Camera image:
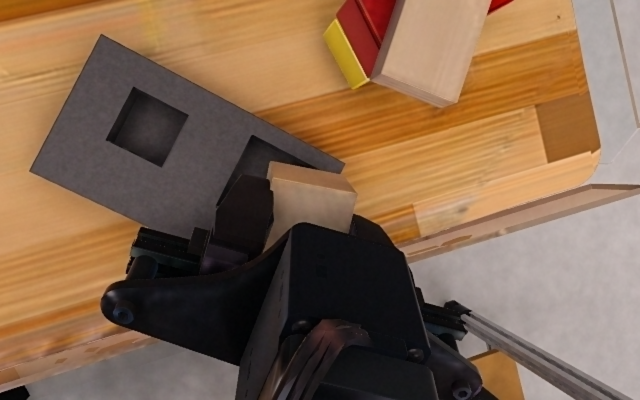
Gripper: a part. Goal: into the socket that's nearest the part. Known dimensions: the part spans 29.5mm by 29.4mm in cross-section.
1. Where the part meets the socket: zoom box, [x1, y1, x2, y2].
[220, 80, 510, 370]
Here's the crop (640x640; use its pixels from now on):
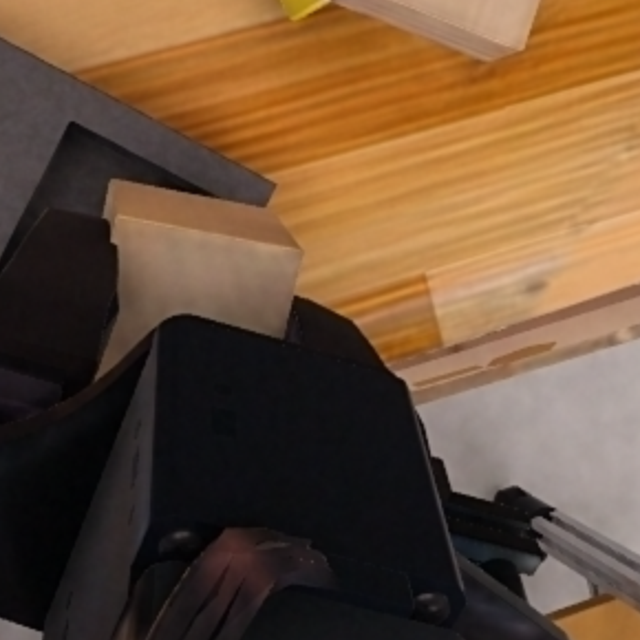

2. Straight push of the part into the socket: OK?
Not yet. Swing the part's rear end 4° to the right and 12° toward the top of the picture, pivoting on its leading end. Turn it 16° clockwise, as seen from its rear end. Move the part 10.8 mm to the left and 5.6 mm toward the top of the picture. Then guide it straight in.

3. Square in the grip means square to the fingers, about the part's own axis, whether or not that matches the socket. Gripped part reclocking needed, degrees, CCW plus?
-6°

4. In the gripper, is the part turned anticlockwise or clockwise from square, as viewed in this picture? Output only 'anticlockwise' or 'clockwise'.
anticlockwise

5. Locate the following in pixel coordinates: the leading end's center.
(175, 273)

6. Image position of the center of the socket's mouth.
(110, 240)

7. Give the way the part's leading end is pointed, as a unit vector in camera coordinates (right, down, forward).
[-0.12, -0.26, 0.96]

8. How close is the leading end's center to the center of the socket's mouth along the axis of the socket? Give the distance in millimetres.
Unclear when looking along the axis: roughly 0 to 23 mm. A side view would help.

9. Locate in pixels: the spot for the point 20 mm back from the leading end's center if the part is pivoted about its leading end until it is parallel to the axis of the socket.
(193, 280)

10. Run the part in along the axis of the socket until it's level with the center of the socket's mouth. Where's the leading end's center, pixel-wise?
(169, 270)

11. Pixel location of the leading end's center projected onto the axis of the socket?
(114, 242)
